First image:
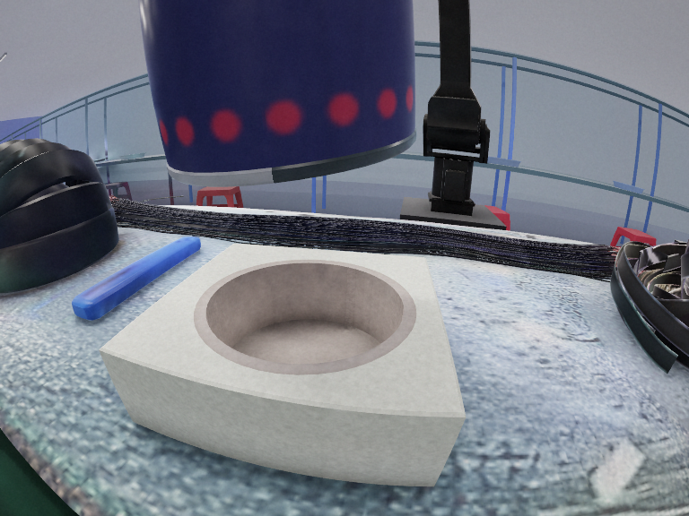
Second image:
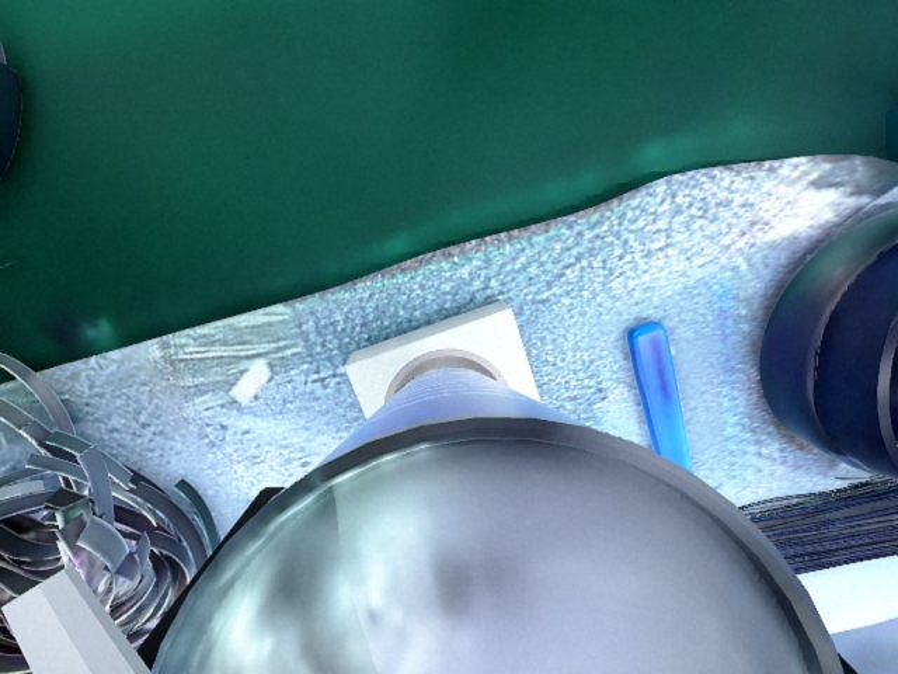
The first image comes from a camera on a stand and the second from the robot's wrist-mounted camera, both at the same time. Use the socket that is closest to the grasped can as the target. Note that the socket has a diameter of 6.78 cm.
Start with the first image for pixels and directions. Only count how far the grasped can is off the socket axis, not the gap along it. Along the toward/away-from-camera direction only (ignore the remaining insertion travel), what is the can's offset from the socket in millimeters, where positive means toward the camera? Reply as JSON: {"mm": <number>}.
{"mm": 7.4}
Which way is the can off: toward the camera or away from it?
Toward the camera, 7.4 mm.
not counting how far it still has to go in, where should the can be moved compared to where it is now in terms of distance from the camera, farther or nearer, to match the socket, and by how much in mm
farther, 7.4 mm
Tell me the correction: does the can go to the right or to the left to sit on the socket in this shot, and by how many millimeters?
To the right, 3.7 millimeters
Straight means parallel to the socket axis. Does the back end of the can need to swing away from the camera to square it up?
Yes
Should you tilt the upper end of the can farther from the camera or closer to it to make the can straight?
farther
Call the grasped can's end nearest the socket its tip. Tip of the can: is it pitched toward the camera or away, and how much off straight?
Away, 13°
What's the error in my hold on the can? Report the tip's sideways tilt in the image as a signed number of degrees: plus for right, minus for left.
7°
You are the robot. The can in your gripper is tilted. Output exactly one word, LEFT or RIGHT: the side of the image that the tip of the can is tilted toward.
RIGHT
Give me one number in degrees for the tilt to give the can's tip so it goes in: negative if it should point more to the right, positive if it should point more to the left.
+7°
